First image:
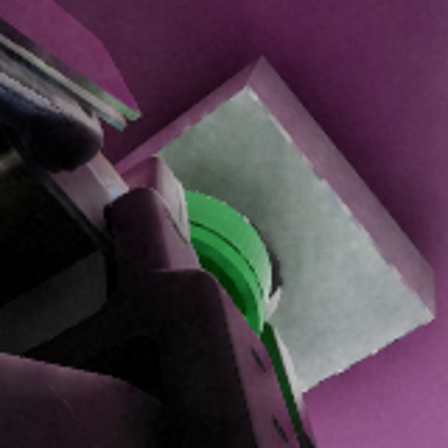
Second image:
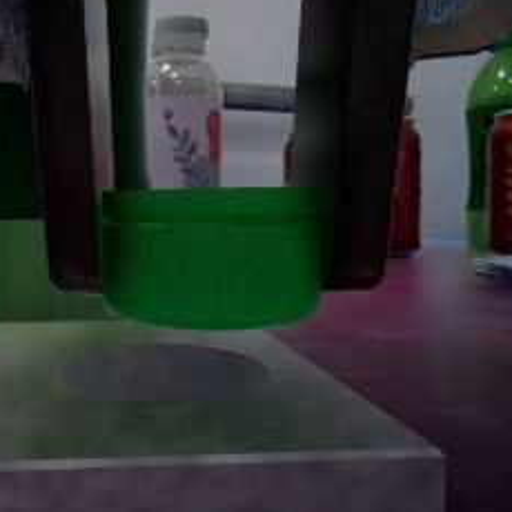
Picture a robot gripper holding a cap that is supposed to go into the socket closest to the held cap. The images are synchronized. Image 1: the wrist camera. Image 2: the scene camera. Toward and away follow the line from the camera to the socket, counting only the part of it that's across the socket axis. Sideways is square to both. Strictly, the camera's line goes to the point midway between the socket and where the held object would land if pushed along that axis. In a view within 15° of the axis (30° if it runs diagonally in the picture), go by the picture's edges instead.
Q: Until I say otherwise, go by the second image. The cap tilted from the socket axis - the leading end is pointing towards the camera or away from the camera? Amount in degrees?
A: away, 1°

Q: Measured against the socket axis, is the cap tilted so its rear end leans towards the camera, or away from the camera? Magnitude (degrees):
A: towards, 1°

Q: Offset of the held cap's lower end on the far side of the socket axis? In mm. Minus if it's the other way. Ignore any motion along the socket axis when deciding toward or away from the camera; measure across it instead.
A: -4

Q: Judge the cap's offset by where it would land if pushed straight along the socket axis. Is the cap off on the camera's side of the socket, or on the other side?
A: the camera's side

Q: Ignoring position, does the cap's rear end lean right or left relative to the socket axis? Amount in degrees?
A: 0°
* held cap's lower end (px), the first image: (185, 264)
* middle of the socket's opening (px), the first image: (197, 275)
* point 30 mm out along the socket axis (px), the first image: (153, 371)
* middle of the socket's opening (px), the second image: (163, 367)
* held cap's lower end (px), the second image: (207, 310)
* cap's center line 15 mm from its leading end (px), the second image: (206, 200)
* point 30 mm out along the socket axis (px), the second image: (162, 160)
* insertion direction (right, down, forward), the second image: [0.01, 1.00, 0.02]
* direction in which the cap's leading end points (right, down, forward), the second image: [0.02, 1.00, 0.04]
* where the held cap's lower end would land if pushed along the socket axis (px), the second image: (208, 376)
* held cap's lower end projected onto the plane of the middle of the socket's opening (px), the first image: (197, 240)

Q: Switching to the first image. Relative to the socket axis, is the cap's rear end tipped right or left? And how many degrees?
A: right, 1°

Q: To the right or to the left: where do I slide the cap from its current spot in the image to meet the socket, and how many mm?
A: To the right, 3 mm
